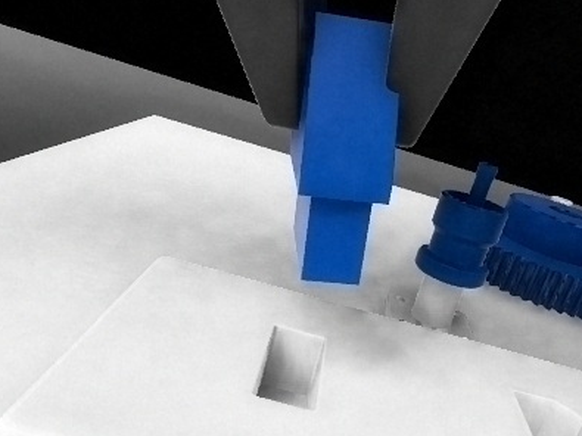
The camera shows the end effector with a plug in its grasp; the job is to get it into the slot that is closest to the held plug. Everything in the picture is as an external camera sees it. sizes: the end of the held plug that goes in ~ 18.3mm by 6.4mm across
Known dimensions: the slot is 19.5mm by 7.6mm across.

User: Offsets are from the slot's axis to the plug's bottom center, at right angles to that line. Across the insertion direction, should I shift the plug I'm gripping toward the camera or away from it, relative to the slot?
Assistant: I should shift it toward the camera.

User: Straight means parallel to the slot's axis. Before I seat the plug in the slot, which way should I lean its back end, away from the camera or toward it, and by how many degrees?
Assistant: Away from the camera, by 2 degrees.

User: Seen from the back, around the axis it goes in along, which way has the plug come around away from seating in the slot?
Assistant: Counterclockwise

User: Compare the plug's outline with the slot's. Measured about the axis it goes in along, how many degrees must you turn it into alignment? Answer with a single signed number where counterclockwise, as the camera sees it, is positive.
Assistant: -9 degrees

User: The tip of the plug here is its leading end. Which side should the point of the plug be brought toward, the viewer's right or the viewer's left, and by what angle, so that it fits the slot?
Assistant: The viewer's left, 8°
